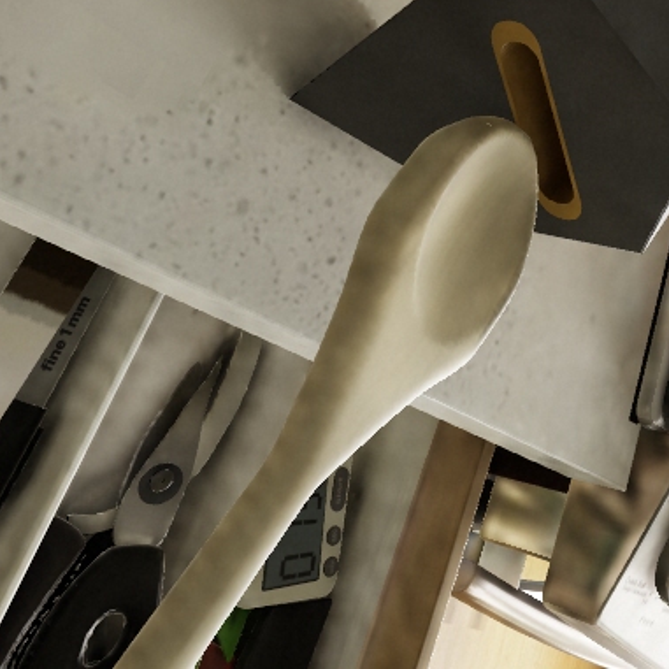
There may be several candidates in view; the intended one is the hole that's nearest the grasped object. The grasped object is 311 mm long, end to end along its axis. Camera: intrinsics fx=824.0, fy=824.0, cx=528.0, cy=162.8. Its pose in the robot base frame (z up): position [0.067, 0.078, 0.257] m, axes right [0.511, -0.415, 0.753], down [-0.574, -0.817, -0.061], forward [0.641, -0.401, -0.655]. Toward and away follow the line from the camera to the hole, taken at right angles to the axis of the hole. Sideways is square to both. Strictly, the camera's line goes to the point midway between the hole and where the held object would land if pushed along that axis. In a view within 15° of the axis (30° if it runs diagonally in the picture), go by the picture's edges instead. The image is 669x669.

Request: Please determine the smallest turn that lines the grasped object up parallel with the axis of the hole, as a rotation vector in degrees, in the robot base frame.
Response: [0, -3, -5]
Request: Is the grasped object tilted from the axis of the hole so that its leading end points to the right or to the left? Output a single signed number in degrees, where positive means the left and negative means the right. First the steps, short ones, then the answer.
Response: Leading end at [525, 143]
50 mm back along its center line: [436, 272]
If it were straight, that would be at [418, 258]
The difference has a component of 21.8 px to the right
At about 4.15 px/mm, that's 21.8 / 4.15 = 5.3 mm
Its rear end leans asin(5.3 / 50) = 6° that way, so its leading end points to the left
Answer: 6
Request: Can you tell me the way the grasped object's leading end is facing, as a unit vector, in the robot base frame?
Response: [0.99, 0.09, -0.06]
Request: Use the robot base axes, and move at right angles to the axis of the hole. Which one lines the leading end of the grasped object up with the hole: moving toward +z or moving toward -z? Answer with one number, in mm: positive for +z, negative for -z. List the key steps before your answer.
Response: Move to the right ≈ -0.2 mm, along [0.00, -0.87, 0.50]
Move further from the camera ≈ 0.1 mm, along [0.00, -0.50, -0.87]
z: -0.2 × 0.5 + 0.1 × -0.87 = -0.2 mm
Answer: -0.2
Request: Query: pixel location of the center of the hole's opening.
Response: [538, 127]
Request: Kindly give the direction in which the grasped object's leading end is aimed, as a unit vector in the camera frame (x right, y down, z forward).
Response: [0.43, -0.64, 0.64]
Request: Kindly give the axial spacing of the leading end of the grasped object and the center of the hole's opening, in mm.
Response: 7.8
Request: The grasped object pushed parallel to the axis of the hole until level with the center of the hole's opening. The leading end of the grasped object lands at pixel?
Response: [539, 127]
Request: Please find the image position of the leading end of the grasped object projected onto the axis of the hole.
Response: [524, 142]
